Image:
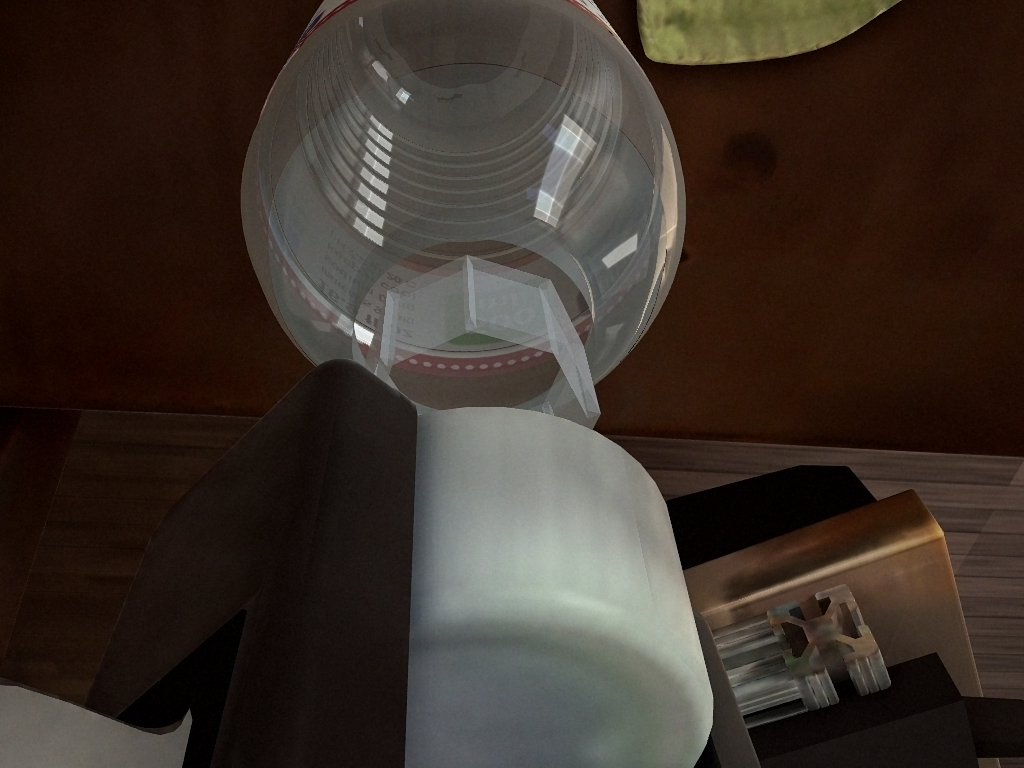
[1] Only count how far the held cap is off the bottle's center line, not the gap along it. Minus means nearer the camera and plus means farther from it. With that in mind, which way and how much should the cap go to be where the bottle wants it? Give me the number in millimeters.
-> +2.7 mm
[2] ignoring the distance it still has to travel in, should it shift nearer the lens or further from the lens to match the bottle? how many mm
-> further from the lens, 2.7 mm
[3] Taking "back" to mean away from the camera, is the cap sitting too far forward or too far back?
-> too far forward
